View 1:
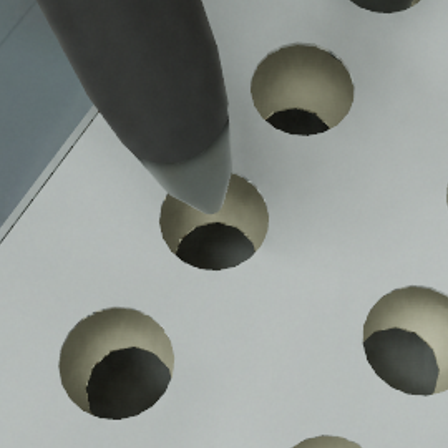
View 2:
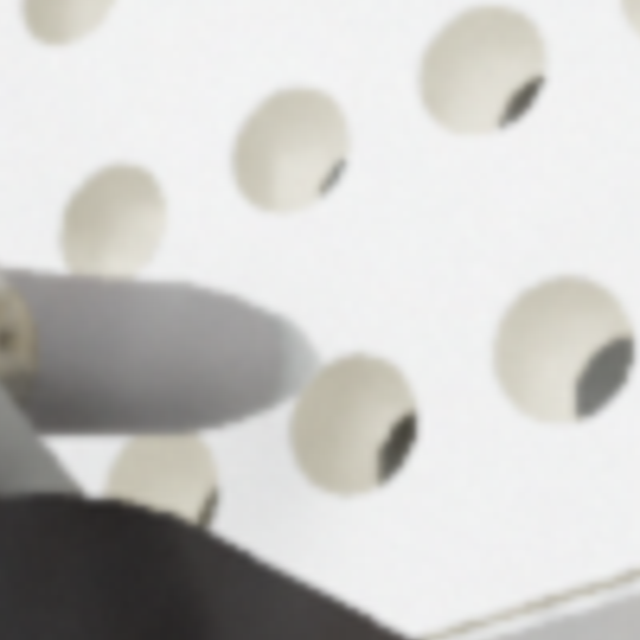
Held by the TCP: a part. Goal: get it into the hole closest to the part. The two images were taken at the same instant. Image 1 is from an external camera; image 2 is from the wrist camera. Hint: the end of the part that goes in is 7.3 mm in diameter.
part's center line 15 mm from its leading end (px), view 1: (172, 114)
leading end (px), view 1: (211, 203)

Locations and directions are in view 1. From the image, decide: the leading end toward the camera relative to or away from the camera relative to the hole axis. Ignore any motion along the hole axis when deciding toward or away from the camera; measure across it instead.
toward

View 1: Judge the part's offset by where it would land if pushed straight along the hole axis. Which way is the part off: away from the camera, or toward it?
toward
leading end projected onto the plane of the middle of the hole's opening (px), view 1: (212, 243)
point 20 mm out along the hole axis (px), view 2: (230, 361)
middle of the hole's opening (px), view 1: (214, 218)
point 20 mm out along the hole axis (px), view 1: (211, 139)
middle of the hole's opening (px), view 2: (352, 424)
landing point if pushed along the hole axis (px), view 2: (376, 397)

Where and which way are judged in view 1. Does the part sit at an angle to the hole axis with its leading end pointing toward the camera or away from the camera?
toward
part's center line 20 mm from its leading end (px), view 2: (189, 357)
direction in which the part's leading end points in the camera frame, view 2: [0.55, 0.18, 0.82]
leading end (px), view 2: (307, 360)

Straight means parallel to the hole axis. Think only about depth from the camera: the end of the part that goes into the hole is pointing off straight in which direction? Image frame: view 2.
Away from the camera

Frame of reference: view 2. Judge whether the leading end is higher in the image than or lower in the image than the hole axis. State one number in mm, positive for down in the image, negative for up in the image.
-3
